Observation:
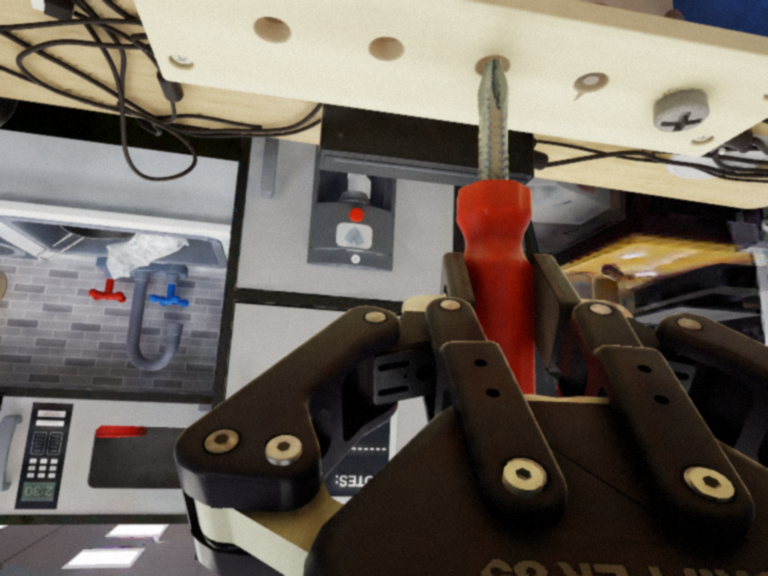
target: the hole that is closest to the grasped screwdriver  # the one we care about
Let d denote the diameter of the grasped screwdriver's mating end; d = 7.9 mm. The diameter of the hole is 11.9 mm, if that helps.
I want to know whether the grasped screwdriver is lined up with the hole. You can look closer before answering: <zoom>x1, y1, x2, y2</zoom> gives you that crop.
<zoom>420, 10, 560, 150</zoom>
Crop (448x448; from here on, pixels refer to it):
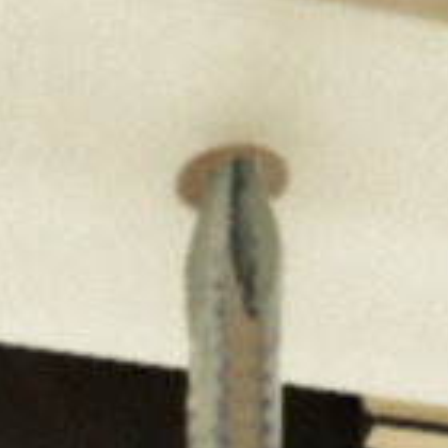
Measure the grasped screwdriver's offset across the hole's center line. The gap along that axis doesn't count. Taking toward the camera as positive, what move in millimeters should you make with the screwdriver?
-4.7 mm
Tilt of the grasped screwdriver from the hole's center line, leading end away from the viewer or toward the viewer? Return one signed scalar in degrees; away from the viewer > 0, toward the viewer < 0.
0.8
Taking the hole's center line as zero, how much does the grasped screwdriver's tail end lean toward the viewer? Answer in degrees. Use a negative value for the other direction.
0.8
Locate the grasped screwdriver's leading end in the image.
[234, 164]
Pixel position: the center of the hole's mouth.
[231, 182]
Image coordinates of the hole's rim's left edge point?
[178, 186]
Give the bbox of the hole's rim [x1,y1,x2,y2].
[178, 148, 285, 214]
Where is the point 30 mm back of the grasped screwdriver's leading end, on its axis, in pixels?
[234, 403]
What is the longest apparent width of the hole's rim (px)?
107 px
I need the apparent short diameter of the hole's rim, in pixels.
65 px
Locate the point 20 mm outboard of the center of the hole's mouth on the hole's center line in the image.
[231, 337]
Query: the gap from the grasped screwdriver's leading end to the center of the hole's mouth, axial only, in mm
1.1 mm
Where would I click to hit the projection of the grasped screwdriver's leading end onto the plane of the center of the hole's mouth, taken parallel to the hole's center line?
[234, 156]
